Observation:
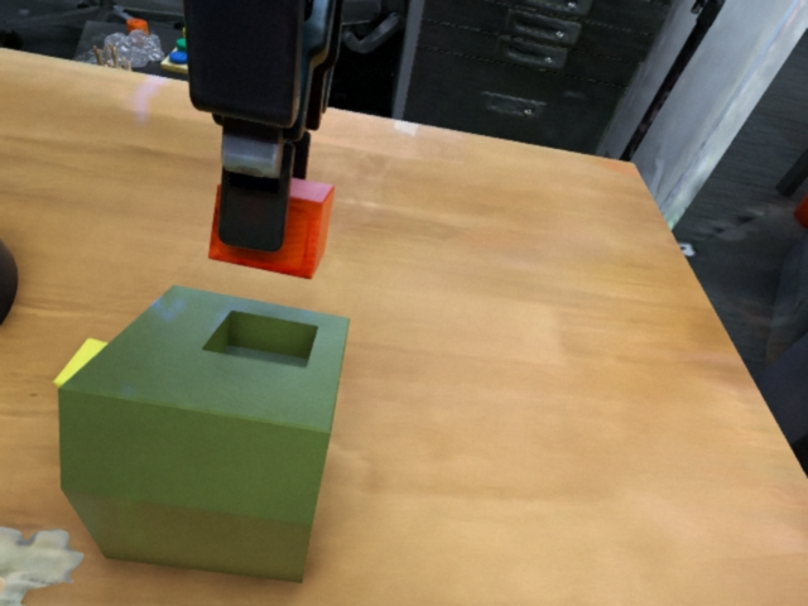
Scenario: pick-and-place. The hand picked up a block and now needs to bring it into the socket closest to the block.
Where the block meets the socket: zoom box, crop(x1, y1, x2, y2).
crop(140, 170, 380, 410)
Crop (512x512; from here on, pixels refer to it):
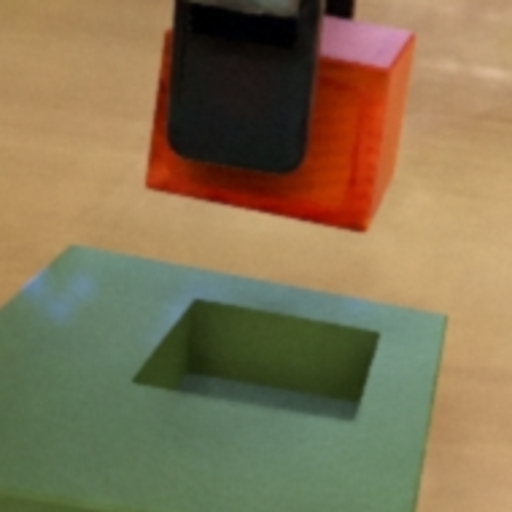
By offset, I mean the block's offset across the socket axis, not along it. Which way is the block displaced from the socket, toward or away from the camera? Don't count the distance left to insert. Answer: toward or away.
away
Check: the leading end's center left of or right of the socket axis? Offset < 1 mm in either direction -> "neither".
left
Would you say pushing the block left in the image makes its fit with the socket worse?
Yes
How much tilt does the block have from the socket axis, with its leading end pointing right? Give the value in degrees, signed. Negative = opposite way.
0
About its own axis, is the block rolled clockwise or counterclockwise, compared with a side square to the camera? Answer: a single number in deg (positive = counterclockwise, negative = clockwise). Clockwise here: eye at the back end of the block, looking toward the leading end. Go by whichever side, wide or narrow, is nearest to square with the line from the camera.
-10
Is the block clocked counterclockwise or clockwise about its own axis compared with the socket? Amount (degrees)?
1° clockwise
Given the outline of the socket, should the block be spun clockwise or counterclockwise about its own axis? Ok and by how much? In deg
1° counterclockwise
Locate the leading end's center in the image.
(280, 182)
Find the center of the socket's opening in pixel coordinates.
(267, 355)
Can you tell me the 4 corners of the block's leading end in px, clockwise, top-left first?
(143, 189), (205, 136), (393, 176), (366, 235)
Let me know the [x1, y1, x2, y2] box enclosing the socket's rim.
[130, 297, 380, 422]
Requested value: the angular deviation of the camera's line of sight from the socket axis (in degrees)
63
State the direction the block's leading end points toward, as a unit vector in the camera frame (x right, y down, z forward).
[-0.22, 0.91, 0.35]
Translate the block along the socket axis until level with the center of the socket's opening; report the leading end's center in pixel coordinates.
(258, 346)
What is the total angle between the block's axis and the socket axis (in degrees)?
1
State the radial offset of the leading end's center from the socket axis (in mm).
3.7
